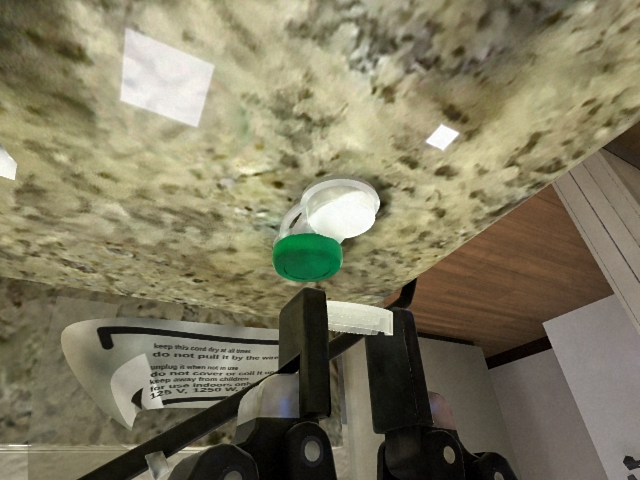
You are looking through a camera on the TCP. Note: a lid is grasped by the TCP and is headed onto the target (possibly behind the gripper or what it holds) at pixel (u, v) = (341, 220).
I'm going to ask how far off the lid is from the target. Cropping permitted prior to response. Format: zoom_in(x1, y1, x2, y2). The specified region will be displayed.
zoom_in(180, 150, 430, 400)
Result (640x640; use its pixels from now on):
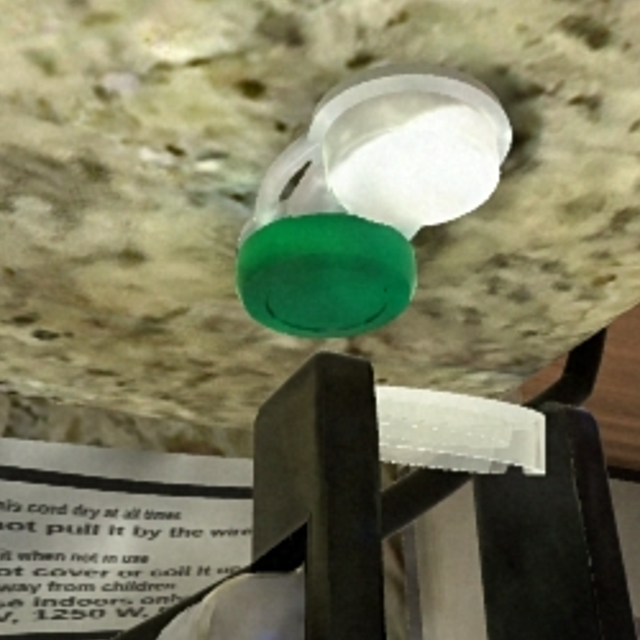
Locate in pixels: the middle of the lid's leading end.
(428, 405)
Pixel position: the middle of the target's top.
(413, 180)
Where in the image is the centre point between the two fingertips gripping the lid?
(426, 401)
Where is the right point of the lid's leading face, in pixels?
(545, 419)
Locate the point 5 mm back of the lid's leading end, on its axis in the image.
(425, 442)
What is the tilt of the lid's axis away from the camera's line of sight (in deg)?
83
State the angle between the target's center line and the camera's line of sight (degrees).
52
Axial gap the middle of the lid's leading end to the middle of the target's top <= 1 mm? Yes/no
no
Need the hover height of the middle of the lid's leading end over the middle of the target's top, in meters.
0.0345
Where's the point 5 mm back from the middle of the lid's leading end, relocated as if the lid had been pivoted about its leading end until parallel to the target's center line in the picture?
(432, 439)
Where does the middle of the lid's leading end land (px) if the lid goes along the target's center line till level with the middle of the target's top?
(409, 202)
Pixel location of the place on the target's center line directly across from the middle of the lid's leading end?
(433, 387)
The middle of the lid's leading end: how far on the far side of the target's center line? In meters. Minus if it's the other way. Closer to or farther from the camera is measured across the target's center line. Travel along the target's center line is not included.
0.0055
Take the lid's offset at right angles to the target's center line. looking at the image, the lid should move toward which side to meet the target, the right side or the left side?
the right side
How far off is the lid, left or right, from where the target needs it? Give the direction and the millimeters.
0.9 mm left
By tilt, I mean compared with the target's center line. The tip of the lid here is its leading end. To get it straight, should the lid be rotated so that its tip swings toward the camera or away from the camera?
Away from the camera
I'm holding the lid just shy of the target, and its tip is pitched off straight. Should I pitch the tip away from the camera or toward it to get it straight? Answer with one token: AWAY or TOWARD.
AWAY
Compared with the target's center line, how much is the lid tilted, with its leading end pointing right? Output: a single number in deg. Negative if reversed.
12
